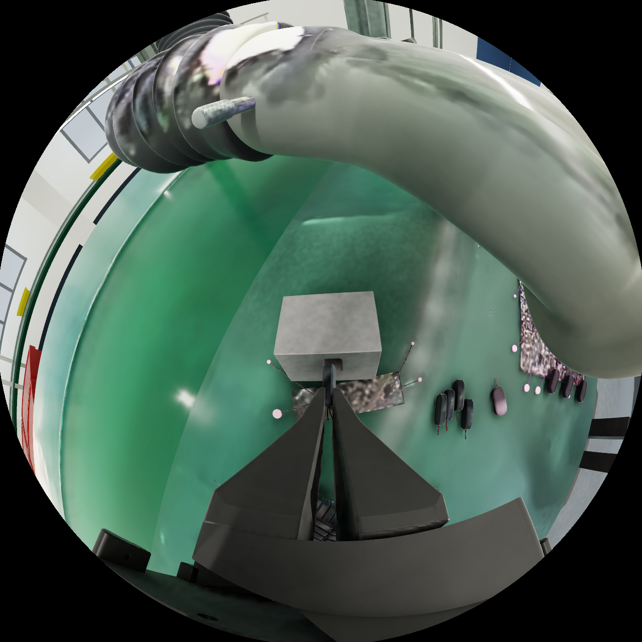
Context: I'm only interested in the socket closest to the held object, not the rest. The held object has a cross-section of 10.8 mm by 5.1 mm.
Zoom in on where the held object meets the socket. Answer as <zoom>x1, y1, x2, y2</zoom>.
<zoom>280, 330, 390, 440</zoom>
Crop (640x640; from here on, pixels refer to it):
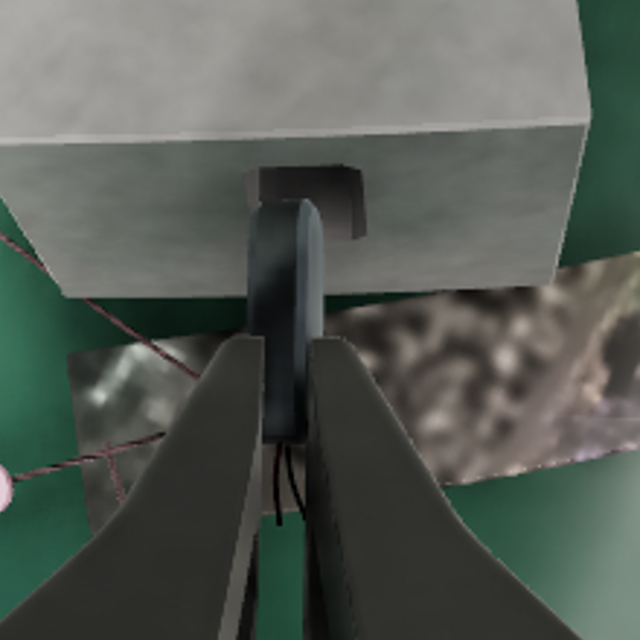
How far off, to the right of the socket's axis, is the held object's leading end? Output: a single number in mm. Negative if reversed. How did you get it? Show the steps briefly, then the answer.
Leading end at (288, 201), socket at (307, 206)
Gap along the axis ≈ 0.4 mm
Pushed straight in, it lands at (288, 196)
Its miss has a component of 18.5 px to the left
Scale that way ≈ 11.16 px/mm
Offset = 18.5 / 11.16 = 1.7 mm
Answer: -1.7
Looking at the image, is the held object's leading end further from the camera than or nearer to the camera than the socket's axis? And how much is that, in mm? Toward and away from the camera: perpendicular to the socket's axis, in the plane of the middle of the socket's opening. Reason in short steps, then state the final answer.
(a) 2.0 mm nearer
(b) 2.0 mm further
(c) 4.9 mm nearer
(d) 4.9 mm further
Leading end at (288, 201), socket at (307, 206)
Gap along the axis ≈ 0.4 mm
Pushed straight in, it lands at (288, 196)
Its miss has a component of 9.7 px nearer to the camera
Scale that way ≈ 4.79 px/mm
Offset = 9.7 / 4.79 = 2.0 mm
Answer: a
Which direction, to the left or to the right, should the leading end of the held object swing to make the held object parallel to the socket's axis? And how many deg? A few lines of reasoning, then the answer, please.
Leading end at (288, 201)
20 mm back along its center line: (283, 426)
If it were straight, that would be at (285, 418)
The difference has a component of 1.4 px to the left
At about 11.98 px/mm, that's 1.4 / 11.98 = 0.1 mm
Its rear end leans asin(0.1 / 20) = 0° that way
Answer: 0°
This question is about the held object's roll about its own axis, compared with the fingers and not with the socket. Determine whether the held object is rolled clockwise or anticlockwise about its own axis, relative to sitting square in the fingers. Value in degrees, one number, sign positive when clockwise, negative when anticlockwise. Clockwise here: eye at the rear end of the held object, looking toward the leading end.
-11
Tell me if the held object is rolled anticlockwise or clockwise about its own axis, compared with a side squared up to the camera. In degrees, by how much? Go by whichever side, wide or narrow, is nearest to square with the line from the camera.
Anticlockwise, 10°
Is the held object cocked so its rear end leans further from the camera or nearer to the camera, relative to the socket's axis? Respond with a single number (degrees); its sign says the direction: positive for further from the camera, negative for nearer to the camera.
11
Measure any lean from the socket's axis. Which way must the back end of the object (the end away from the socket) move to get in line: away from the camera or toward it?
Toward it
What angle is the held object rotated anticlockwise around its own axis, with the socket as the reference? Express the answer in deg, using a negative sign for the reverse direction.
5
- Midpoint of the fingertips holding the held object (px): (285, 390)
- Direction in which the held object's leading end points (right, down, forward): [0.03, -0.91, 0.42]
